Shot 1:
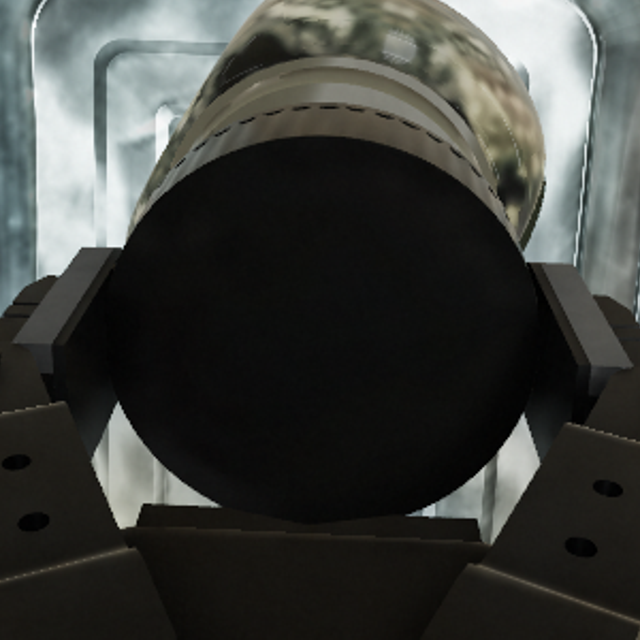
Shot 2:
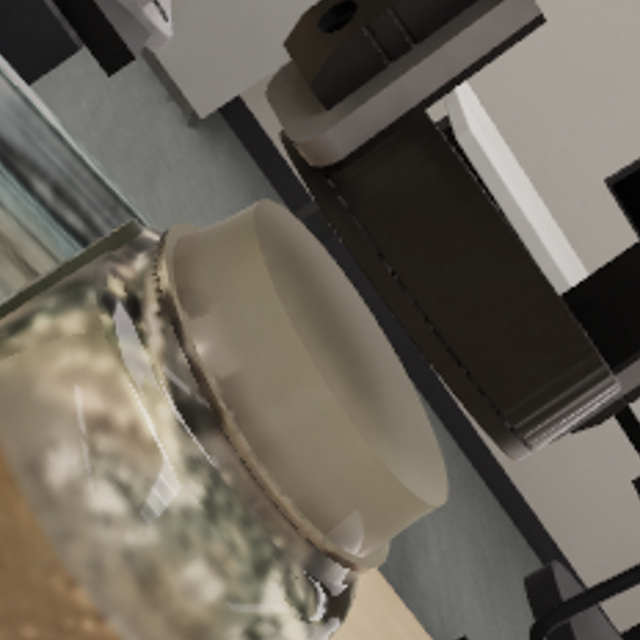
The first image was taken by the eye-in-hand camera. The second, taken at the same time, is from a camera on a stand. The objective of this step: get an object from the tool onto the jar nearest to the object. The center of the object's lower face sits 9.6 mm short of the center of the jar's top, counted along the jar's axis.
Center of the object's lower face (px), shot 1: (324, 293)
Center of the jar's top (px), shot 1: (326, 245)
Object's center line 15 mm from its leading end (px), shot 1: (321, 334)
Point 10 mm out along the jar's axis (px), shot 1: (325, 260)
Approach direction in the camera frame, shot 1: [0.05, -0.21, 0.98]
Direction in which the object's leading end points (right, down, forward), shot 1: [0.05, -0.33, 0.94]
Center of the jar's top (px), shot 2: (354, 349)
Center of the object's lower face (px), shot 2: (399, 296)
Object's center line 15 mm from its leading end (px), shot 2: (477, 239)
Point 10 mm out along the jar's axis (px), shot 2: (409, 316)
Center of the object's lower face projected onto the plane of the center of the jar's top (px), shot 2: (348, 327)
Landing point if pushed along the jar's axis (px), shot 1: (325, 277)

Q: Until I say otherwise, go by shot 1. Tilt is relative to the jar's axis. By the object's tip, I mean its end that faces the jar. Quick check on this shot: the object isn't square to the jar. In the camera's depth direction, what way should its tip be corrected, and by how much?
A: Away from the camera, 7°

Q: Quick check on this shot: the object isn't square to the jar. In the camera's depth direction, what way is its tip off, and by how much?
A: Toward the camera, 7°

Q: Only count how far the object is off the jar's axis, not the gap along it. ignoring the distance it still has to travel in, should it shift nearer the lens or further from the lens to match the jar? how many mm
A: nearer the lens, 6 mm

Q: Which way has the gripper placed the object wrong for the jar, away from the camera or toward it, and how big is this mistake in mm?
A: Away from the camera, 6 mm.
